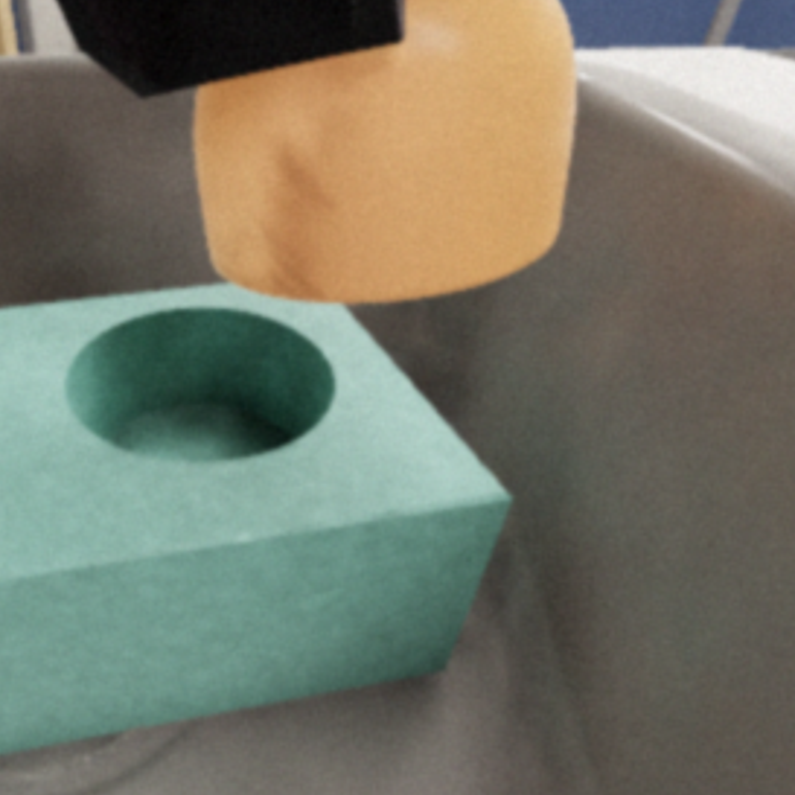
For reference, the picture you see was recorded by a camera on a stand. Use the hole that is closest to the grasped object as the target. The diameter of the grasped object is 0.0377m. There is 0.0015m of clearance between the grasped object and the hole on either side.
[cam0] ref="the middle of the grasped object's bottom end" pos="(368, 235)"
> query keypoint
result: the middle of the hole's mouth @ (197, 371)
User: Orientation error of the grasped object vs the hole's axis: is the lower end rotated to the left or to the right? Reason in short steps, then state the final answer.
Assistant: Lower end at (368, 235)
10 mm back along its center line: (366, 149)
If it were straight, that would be at (381, 148)
The difference has a component of 14.9 px to the left
At about 9.54 px/mm, that's 14.9 / 9.54 = 1.6 mm
Its top leans asin(1.6 / 10) = 9° that way, so its lower end points to the right
=> right

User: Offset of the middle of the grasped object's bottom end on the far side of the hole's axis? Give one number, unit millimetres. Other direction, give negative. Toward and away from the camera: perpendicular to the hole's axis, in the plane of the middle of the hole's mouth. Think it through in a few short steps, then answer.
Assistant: Lower end at (368, 235), hole at (197, 371)
Gap along the axis ≈ 24.7 mm
Pushed straight in, it lands at (342, 401)
Its miss has a component of 18.8 px nearer to the camera
Scale that way ≈ 4.0 px/mm
Offset = 18.8 / 4.0 = 4.7 mm
=> -4.7

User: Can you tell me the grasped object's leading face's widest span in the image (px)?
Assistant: 347

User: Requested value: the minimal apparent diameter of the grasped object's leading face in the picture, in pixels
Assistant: 118

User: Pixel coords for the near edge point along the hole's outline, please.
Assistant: (175, 463)

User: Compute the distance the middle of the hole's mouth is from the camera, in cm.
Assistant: 9.3 cm

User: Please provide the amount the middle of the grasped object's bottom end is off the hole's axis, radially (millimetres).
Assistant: 21.6
